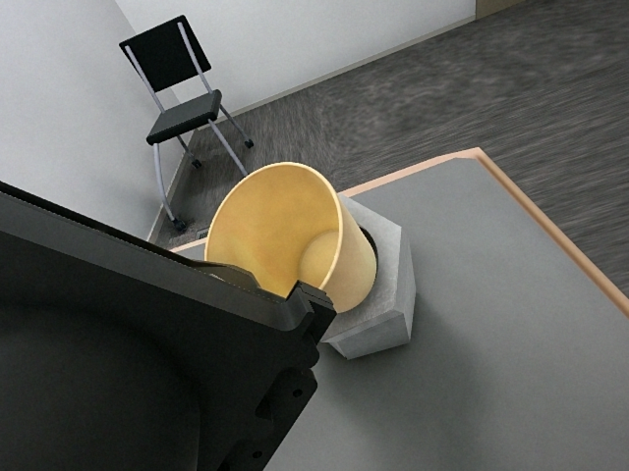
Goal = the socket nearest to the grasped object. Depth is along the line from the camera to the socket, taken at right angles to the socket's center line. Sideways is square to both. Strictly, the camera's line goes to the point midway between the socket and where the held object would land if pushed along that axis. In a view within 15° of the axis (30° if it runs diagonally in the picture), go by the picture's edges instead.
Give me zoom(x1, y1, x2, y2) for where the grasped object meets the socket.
zoom(230, 150, 450, 370)
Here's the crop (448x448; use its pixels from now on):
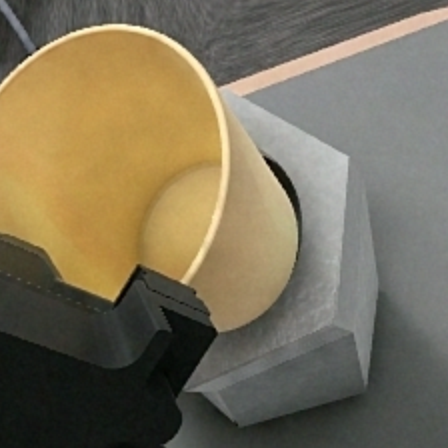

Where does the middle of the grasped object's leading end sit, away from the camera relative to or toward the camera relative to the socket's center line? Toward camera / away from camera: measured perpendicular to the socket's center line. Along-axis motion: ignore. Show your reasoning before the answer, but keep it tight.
Leading end at (214, 242), socket at (206, 230)
Gap along the axis ≈ 1.6 mm
Pushed straight in, it lands at (216, 243)
Its miss has a component of 14.5 px toward the camera
Scale that way ≈ 2.72 px/mm
Offset = 14.5 / 2.72 = 5.3 mm
=> toward

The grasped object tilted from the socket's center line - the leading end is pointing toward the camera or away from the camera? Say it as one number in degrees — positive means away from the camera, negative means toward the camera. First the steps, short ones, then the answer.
Leading end at (214, 242)
50 mm back along its center line: (133, 207)
If it were straight, that would be at (138, 204)
The difference has a component of 3.5 px away from the camera
At about 3.23 px/mm, that's 3.5 / 3.23 = 1.1 mm
Its tail end leans asin(1.1 / 50) = 1° that way, so its leading end points toward the camera
=> -1

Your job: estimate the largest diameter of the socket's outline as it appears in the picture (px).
195

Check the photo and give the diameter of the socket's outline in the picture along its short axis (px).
174

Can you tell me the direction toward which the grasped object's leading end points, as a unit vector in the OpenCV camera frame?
[0.47, 0.28, 0.84]

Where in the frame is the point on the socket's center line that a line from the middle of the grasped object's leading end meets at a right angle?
(204, 229)
